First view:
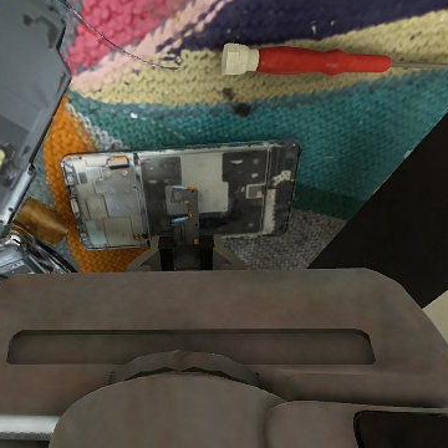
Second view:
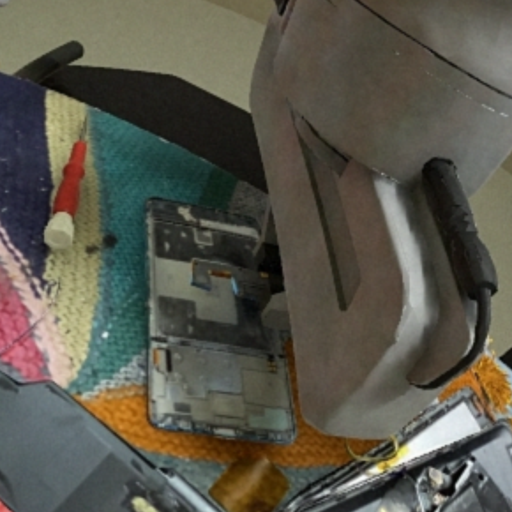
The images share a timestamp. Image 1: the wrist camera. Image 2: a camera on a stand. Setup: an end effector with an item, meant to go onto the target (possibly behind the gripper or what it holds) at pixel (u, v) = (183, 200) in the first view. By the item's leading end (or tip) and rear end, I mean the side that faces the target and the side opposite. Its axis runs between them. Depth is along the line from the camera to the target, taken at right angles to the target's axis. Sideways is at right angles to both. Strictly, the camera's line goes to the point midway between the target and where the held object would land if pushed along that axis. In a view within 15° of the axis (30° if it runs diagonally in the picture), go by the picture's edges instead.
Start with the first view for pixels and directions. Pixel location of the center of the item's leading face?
(186, 231)
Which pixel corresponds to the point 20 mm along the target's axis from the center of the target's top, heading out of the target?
(185, 216)
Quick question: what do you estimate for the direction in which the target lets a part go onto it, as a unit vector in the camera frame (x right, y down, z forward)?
[-0.03, -0.52, 0.85]
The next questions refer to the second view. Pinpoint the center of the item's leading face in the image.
(251, 285)
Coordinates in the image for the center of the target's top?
(216, 302)
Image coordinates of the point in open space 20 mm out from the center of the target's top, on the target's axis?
(229, 279)
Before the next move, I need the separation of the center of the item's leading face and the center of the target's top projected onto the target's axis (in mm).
18.0 mm
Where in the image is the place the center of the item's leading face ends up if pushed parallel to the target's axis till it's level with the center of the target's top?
(239, 306)
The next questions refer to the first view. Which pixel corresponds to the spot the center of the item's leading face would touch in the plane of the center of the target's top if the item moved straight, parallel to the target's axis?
(184, 216)
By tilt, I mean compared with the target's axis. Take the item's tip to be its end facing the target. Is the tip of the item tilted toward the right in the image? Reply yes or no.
yes
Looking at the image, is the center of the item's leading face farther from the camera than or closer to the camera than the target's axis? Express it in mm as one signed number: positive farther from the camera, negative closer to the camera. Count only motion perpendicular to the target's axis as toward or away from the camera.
+12.8
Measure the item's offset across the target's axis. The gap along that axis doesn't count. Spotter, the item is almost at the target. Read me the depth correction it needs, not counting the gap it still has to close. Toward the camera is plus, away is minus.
+12.8 mm
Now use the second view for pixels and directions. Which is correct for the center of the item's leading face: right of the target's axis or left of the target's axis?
right
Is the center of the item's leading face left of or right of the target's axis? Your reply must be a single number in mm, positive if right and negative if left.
+11.1
